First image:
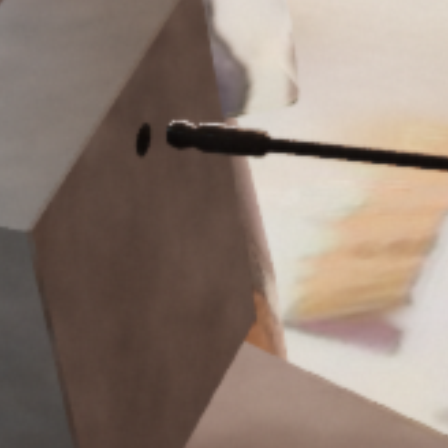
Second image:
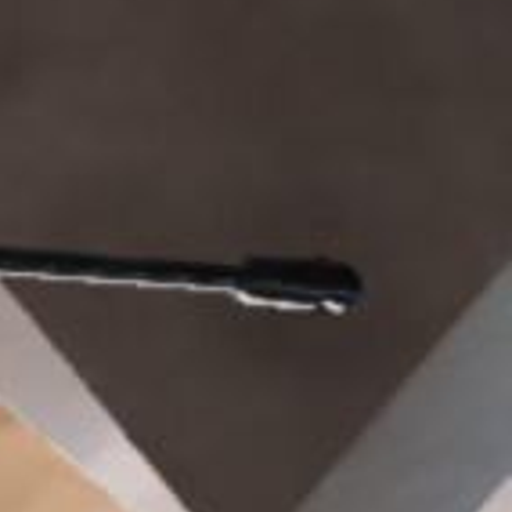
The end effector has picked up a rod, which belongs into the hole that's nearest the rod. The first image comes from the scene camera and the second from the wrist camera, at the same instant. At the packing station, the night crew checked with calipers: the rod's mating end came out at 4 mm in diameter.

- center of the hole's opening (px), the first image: (143, 140)
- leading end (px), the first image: (167, 133)
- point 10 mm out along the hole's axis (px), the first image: (212, 152)
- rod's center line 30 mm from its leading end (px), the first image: (384, 157)
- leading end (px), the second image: (349, 286)
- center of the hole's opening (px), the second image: (318, 284)
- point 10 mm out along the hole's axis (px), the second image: (243, 271)
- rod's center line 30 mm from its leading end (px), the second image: (100, 267)
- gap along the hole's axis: 6.2 mm
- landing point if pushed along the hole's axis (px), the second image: (395, 294)
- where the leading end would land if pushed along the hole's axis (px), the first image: (124, 126)

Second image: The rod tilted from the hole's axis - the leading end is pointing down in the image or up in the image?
up

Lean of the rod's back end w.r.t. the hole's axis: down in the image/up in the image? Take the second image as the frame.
down

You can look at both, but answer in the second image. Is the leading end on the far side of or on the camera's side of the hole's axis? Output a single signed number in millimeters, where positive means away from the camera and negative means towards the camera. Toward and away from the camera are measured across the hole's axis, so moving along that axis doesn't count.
-7.2

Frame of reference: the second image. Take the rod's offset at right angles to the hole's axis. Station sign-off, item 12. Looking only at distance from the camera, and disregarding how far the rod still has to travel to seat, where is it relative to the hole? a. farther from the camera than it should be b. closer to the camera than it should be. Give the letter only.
b

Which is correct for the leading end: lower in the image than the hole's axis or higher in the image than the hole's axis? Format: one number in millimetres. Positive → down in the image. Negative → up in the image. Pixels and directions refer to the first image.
-1.4

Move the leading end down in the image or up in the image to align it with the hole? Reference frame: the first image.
down
